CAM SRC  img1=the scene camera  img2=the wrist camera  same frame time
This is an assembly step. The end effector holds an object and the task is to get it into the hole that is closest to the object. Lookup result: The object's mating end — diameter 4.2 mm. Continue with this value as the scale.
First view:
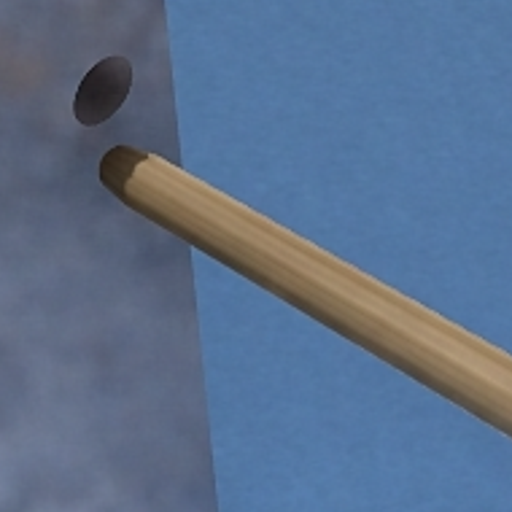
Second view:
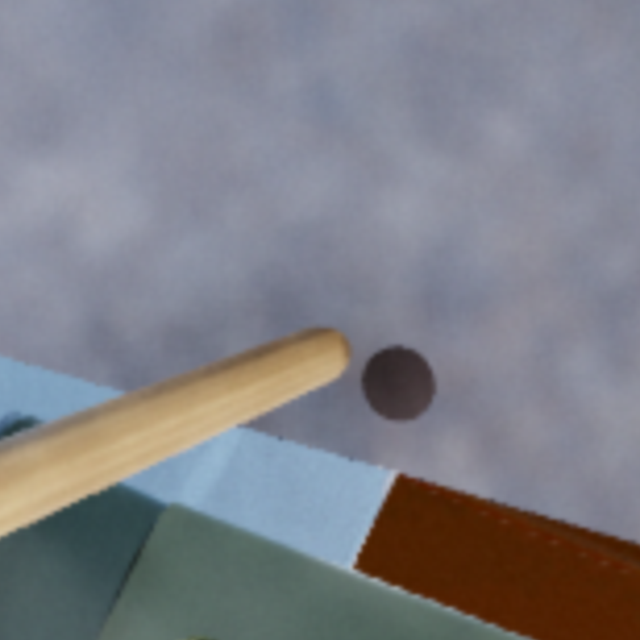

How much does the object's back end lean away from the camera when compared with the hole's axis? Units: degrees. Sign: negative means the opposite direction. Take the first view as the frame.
1.0
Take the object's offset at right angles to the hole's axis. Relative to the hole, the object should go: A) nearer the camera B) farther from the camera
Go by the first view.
A
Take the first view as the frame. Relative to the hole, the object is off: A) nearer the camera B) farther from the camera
B
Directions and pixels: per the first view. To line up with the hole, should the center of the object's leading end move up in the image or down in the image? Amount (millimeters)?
Up, 3.5 mm
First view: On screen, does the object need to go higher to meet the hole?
Yes
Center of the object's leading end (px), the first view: [108, 161]
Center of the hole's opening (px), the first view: [103, 90]
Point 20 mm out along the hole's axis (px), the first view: [324, 248]
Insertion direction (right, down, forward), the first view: [-0.74, -0.56, 0.37]
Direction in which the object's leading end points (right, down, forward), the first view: [-0.79, -0.49, 0.36]
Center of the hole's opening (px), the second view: [398, 384]
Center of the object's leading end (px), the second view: [332, 348]
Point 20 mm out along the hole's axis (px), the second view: [300, 400]
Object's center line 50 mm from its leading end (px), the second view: [64, 459]
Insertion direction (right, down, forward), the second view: [0.51, 0.08, 0.85]
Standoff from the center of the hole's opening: 1.2 mm
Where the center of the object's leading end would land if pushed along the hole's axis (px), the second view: [338, 348]
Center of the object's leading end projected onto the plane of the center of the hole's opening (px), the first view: [95, 152]
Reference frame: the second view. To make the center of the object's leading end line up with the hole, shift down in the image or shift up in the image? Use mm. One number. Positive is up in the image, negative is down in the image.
-3.0
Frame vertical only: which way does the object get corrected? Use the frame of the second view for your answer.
Toward the bottom
